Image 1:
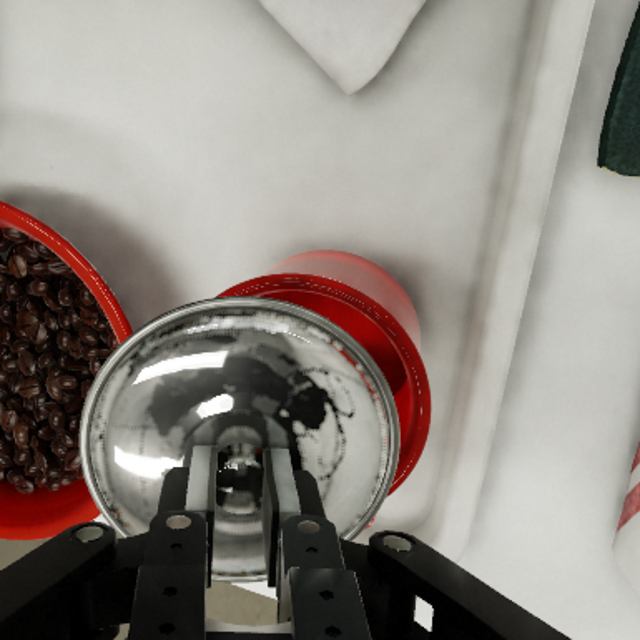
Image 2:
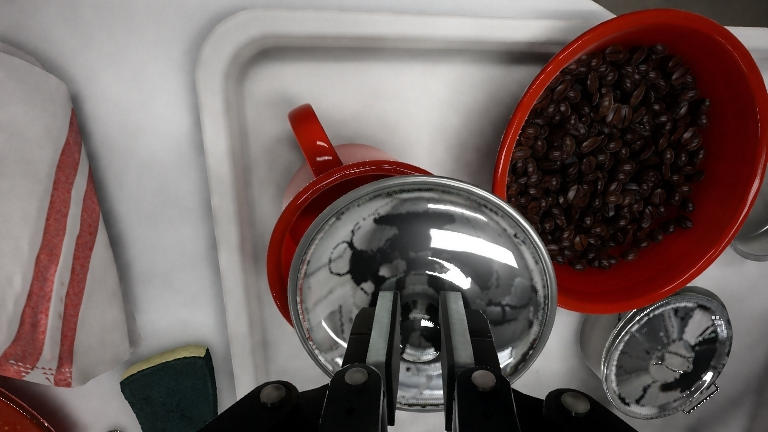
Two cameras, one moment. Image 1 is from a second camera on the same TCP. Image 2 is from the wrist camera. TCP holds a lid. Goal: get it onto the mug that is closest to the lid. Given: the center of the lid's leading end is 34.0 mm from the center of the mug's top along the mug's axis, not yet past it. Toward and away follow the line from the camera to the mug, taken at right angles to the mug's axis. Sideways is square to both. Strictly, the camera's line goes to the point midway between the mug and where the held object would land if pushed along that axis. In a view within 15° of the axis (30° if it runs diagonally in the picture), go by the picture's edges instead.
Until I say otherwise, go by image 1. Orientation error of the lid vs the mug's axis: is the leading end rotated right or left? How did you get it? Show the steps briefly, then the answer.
Leading end at (240,448)
20 mm back along its center line: (241,482)
If it were straight, that would be at (220,481)
The difference has a component of 18.7 px right
At about 3.67 px/mm, that's 18.7 / 3.67 = 5.1 mm
Its rear end leans asin(5.1 / 20) = 15° that way, so its leading end points left
Answer: left
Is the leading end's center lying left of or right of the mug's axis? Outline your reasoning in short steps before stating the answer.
Leading end at (240,448), mug at (291,409)
Gap along the axis ≈ 34.0 mm
Pushed straight on, it lands at (266,404)
Its miss has a component of 24.6 px left
Scale that way ≈ 2.92 px/mm
Offset = 24.6 / 2.92 = 8.4 mm
Answer: left
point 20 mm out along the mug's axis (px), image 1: (279,434)
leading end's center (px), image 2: (418,302)
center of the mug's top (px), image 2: (376,265)
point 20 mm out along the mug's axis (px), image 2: (386,286)
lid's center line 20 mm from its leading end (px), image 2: (418,334)
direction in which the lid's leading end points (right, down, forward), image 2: [0.08, -0.33, 0.94]
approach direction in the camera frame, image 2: [-0.20, -0.31, 0.93]
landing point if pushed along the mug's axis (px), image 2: (397,263)
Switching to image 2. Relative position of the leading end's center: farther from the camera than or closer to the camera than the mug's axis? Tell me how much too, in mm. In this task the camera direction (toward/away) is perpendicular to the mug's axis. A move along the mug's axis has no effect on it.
farther, 3.8 mm
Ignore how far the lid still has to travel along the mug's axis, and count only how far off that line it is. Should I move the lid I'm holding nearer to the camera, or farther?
I should move it nearer.
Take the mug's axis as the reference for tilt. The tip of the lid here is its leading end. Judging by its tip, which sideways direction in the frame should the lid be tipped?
Left
